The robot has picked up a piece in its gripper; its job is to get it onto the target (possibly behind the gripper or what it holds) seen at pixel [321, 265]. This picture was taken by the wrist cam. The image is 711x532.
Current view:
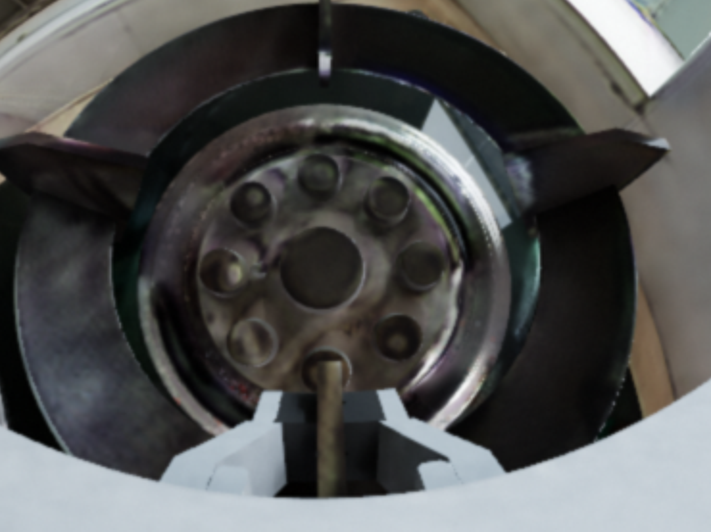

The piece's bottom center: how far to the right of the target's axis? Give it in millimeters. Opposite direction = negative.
+2
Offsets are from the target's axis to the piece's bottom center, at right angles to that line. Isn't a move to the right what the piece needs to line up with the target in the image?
No
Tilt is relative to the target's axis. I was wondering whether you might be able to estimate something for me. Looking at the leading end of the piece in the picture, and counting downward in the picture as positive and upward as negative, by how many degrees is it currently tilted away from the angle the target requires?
+11°
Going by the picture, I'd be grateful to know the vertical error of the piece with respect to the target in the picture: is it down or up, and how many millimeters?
Up, 8 mm
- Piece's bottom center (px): [325, 237]
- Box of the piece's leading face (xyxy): [98, 72, 551, 515]
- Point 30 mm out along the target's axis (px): [319, 252]
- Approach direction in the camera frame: [-0.01, 0.32, 0.95]
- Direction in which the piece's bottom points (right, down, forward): [-0.02, 0.49, 0.87]
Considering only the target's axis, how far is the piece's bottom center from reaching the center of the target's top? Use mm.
Can't tell exactly when looking along the axis: roughly 8 to 26 mm. A side view would settle it.
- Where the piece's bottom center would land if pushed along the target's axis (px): [326, 249]
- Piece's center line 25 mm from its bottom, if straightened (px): [325, 219]
